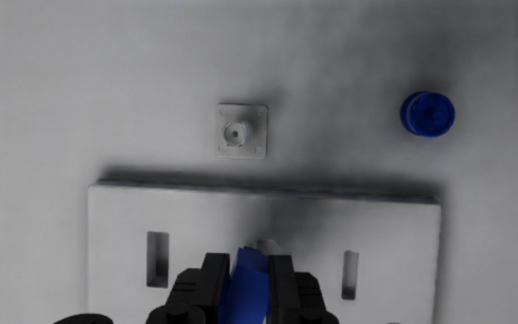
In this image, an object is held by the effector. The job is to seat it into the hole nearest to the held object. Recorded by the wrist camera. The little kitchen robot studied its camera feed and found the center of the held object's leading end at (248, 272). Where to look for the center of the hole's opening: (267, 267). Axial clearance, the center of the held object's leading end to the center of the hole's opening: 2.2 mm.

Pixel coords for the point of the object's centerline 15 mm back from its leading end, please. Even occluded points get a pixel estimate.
(247, 289)
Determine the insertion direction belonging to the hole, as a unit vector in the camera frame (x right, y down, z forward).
[0.11, -0.13, 0.99]
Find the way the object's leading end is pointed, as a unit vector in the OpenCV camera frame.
[0.01, -0.14, 0.99]
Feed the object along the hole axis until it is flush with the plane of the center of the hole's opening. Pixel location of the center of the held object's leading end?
(249, 269)
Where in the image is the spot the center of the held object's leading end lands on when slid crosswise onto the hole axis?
(266, 269)
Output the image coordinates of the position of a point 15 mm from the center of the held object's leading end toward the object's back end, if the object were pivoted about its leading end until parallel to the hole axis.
(242, 289)
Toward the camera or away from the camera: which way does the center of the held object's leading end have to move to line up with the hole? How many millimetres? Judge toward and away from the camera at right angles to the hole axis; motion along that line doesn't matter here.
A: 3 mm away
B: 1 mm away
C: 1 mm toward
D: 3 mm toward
D
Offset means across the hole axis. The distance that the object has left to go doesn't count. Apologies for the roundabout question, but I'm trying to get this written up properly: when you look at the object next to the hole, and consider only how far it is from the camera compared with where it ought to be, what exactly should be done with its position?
Move it closer to the camera
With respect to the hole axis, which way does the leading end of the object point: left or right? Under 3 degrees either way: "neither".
Left
